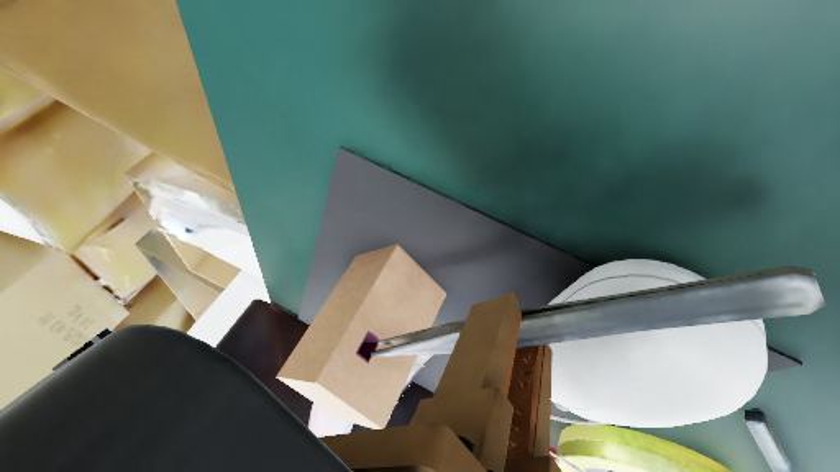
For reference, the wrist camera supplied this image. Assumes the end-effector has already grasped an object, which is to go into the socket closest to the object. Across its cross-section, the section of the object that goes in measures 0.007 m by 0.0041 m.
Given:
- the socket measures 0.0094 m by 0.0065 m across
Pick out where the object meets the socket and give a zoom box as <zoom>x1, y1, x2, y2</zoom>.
<zoom>330, 280, 500, 450</zoom>
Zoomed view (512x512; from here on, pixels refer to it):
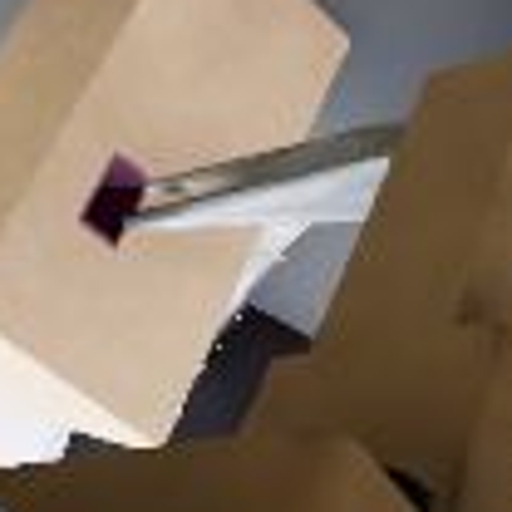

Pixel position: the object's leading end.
[137, 204]

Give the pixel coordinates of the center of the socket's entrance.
[115, 200]

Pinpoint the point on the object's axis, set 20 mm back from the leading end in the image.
[238, 190]

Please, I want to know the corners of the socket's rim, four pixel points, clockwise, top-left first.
[116, 157], [147, 183], [115, 243], [82, 217]

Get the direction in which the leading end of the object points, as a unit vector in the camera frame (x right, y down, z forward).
[-0.70, 0.27, 0.66]

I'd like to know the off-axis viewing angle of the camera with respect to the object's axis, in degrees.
38.9

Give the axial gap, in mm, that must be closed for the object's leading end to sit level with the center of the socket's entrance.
4.9 mm

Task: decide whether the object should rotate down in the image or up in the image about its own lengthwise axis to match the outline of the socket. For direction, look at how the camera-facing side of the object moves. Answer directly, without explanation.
down

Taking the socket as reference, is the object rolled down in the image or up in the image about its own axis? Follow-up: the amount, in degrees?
11.0 degrees up

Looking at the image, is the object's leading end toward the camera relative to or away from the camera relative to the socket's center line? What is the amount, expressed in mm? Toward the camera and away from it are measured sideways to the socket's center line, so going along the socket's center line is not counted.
0.1 mm away

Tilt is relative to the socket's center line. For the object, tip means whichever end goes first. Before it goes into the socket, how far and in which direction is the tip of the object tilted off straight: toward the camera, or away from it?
3.5° toward the camera

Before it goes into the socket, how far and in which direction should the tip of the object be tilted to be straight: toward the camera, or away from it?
3.5° away from the camera
